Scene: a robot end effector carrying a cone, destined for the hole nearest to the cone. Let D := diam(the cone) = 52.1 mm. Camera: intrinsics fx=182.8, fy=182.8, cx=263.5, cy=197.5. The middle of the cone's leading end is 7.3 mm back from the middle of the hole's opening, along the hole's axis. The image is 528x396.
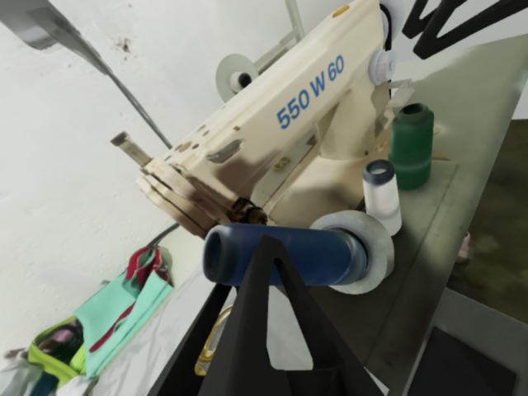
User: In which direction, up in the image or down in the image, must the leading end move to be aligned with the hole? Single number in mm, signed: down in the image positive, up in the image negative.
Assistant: -1.1
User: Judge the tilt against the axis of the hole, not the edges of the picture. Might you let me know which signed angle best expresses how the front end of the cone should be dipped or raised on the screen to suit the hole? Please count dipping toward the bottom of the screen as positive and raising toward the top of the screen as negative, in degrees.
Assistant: -14.2°
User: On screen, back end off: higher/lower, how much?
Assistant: Higher, 14.2°
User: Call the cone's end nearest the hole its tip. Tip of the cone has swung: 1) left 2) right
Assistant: 2
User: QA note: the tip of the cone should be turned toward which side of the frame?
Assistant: Left
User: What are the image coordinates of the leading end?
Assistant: [343, 257]
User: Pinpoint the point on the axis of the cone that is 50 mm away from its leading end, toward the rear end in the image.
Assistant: [315, 256]
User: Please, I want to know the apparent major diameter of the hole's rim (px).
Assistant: 57 px
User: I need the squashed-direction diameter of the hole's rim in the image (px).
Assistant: 46 px
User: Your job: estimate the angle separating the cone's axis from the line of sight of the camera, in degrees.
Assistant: 28.1°
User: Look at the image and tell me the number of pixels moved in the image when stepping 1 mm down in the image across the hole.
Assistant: 0.9
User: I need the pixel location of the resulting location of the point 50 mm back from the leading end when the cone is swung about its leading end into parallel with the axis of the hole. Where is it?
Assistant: [322, 273]
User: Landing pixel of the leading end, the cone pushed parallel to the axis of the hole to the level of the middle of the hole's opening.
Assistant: [345, 255]
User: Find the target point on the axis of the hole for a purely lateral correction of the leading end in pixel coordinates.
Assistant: [337, 254]
